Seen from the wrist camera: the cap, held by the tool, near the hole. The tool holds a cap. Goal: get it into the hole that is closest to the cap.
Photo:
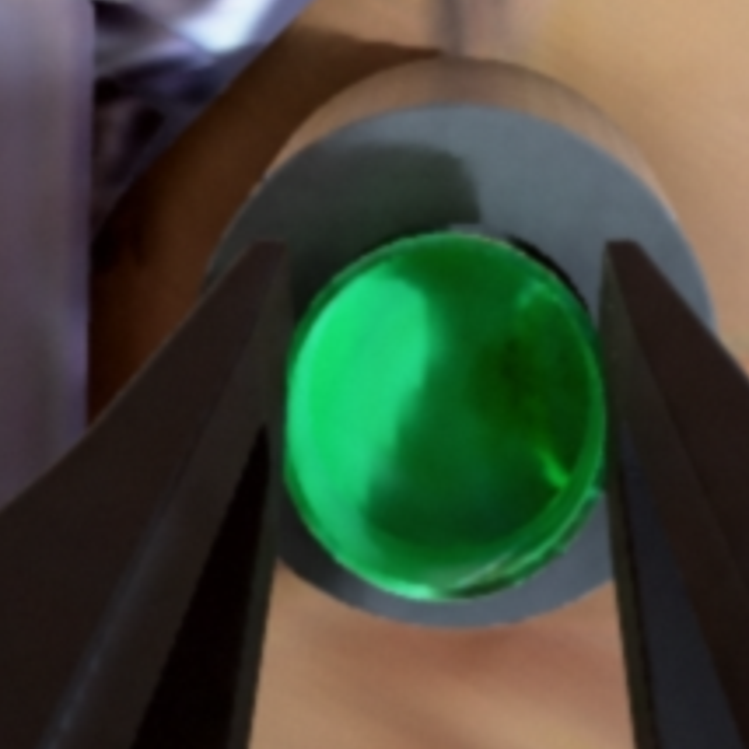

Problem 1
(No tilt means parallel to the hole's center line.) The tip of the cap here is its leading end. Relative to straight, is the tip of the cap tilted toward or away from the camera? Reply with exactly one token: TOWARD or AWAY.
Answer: AWAY
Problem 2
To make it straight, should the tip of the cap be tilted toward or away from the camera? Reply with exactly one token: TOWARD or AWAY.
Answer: TOWARD
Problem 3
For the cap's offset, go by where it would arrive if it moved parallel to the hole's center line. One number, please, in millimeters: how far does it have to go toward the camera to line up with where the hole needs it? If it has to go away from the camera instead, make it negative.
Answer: -2.5 mm
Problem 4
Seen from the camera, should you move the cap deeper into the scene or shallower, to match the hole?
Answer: Deeper
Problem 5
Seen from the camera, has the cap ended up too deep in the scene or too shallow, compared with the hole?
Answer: Too shallow
